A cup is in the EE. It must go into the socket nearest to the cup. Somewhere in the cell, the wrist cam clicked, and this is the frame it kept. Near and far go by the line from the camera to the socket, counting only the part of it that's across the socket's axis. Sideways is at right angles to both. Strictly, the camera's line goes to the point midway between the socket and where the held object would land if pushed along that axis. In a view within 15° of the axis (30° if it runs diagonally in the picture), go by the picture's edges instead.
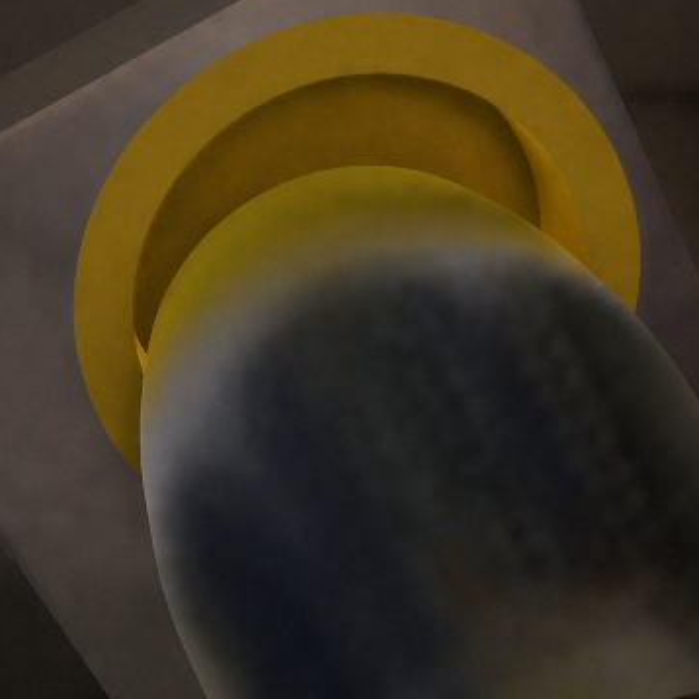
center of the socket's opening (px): (365, 300)
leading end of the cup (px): (356, 367)
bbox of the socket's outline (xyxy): [132, 73, 585, 506]
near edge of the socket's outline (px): (253, 107)
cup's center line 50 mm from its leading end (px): (424, 495)
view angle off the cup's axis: 27 degrees
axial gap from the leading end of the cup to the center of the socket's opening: 2 mm
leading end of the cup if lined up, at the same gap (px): (367, 303)
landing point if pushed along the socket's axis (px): (354, 363)
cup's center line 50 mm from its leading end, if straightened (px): (428, 498)
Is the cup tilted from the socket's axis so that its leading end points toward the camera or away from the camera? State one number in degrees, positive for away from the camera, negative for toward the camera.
1
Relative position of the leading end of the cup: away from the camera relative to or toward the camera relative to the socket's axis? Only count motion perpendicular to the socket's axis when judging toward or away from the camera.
away
